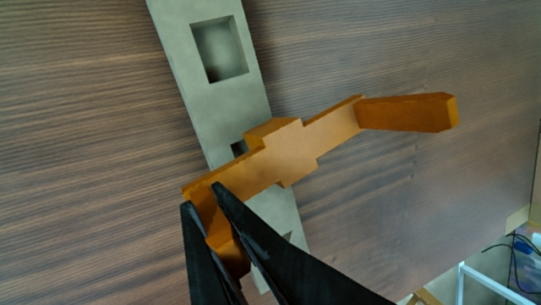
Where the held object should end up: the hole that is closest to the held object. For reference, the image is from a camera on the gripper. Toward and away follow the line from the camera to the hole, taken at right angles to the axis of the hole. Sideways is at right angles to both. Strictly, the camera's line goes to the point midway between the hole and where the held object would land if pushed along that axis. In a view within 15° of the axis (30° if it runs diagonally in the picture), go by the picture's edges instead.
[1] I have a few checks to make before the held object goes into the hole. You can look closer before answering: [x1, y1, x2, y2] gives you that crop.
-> [200, 40, 430, 270]
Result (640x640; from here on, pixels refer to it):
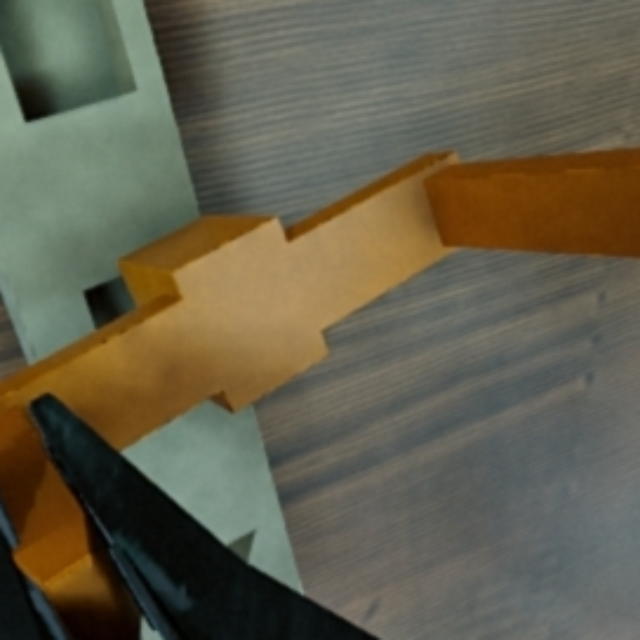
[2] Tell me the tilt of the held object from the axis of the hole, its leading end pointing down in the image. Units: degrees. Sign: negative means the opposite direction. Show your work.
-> Leading end at (187, 296)
50 mm back along its center line: (318, 333)
If it were straight, that would be at (314, 359)
The difference has a component of 24.4 px up in the image
At about 6.75 px/mm, that's 24.4 / 6.75 = 3.6 mm
Its back end leans asin(3.6 / 50) = 4° that way, so its leading end points down in the image
Answer: +4
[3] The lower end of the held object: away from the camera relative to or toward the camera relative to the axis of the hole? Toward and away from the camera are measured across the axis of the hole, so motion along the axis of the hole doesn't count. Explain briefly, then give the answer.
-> Leading end at (187, 296), hole at (154, 334)
Gap along the axis ≈ 1.9 mm
Pushed straight in, it lands at (183, 295)
Its miss has a component of 5.5 px away from the camera
Scale that way ≈ 4.23 px/mm
Offset = 5.5 / 4.23 = 1.3 mm
Answer: Away
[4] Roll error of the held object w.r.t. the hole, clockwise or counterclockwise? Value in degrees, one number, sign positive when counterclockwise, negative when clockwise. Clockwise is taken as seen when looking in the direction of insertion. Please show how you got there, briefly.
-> Across its leading end, its midline runs from (161, 237) to (211, 353)
Matched to the hole, that would run from (167, 234) to (205, 356)
So it's rolled about 6° counterclockwise
Answer: +6
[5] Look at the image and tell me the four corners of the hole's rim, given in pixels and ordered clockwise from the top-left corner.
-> (82, 290), (184, 252), (218, 373), (124, 414)
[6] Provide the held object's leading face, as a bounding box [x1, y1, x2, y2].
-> [115, 214, 252, 377]
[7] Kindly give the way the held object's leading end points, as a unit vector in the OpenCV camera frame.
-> [-0.40, -0.13, 0.91]
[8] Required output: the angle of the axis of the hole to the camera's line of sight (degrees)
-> 24°
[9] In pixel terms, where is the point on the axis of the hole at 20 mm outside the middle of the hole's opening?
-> (189, 359)
